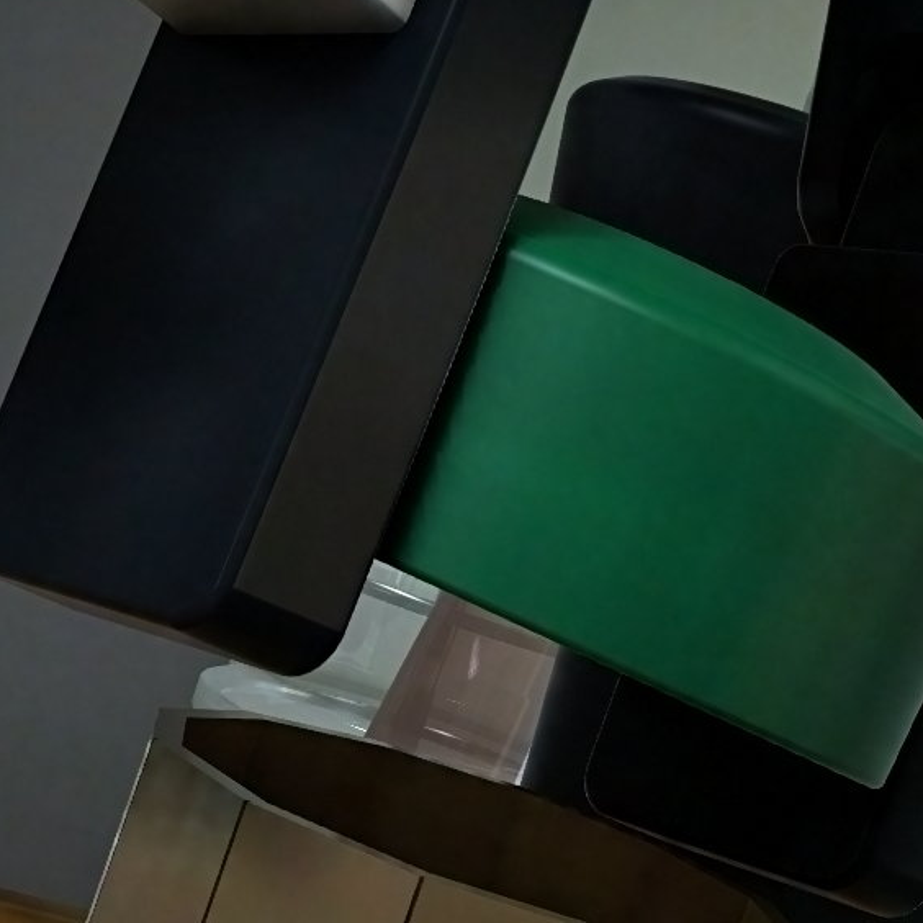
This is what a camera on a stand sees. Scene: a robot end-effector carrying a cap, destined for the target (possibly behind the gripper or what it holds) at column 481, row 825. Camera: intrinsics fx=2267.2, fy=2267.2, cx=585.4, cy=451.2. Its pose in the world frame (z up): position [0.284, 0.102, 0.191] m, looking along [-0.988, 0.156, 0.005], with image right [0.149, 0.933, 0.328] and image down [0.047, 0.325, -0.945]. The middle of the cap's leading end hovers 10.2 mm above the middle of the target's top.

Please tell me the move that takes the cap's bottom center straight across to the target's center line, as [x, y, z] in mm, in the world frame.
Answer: [1.1, 1.7, 0.0]
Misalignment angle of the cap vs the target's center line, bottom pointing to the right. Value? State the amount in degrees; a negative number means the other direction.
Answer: -6
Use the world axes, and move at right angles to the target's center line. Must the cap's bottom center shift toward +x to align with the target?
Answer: Yes
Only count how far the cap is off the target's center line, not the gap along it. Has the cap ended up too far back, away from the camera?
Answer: Yes
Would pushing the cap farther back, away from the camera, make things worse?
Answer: Yes
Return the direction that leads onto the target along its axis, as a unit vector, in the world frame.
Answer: [0.00, 0.00, -1.00]
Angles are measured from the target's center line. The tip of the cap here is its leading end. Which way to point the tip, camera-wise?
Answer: Away from the camera.
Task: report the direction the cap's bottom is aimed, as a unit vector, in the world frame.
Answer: [0.06, -0.11, -0.99]
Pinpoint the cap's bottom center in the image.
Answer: [513, 622]
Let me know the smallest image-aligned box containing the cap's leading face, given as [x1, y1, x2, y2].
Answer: [149, 454, 880, 792]
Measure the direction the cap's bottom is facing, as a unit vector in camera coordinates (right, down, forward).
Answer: [-0.42, 0.90, -0.08]
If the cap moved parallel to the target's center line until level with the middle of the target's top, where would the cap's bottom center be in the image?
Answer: [448, 811]
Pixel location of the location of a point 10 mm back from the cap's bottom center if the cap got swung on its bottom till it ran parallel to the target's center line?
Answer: [577, 438]
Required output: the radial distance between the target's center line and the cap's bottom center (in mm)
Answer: 2
